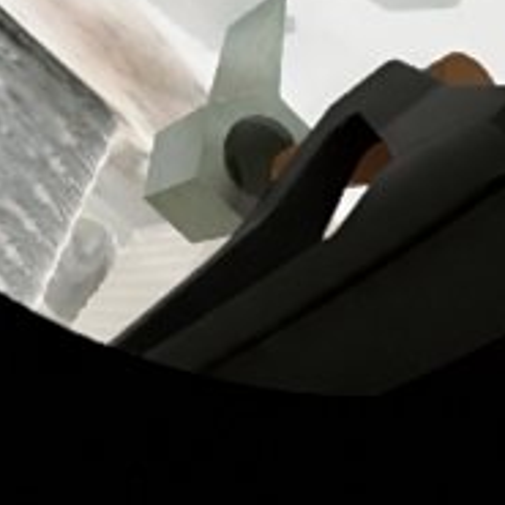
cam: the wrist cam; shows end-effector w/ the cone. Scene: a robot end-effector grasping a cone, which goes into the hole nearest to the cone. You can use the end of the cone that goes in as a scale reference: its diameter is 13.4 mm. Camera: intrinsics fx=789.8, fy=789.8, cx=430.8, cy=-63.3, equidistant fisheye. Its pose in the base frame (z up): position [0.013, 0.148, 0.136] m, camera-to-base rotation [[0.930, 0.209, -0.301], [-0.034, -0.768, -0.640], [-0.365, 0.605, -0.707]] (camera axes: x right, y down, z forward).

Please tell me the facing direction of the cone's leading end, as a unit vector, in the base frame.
[-0.78, -0.58, 0.22]

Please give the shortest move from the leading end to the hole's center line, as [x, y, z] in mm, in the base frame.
[-2.6, 2.5, -2.7]

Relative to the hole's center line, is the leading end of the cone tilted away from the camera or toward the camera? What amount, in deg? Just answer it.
toward, 15 deg

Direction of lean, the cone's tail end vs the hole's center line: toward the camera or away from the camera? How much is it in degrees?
away, 15 deg

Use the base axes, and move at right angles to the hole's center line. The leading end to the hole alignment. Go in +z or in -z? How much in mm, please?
-z, 2.7 mm

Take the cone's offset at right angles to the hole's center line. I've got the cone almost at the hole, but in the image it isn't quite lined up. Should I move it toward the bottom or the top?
top

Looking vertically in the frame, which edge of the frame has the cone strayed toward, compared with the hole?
The bottom edge

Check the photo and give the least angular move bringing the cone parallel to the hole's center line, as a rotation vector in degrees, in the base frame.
[9, -9, 9]
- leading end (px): (284, 176)
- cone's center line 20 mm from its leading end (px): (372, 145)
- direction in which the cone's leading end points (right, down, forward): [-0.79, 0.41, 0.45]
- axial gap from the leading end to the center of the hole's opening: 5.1 mm
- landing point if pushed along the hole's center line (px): (270, 180)
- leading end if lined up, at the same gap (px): (275, 151)
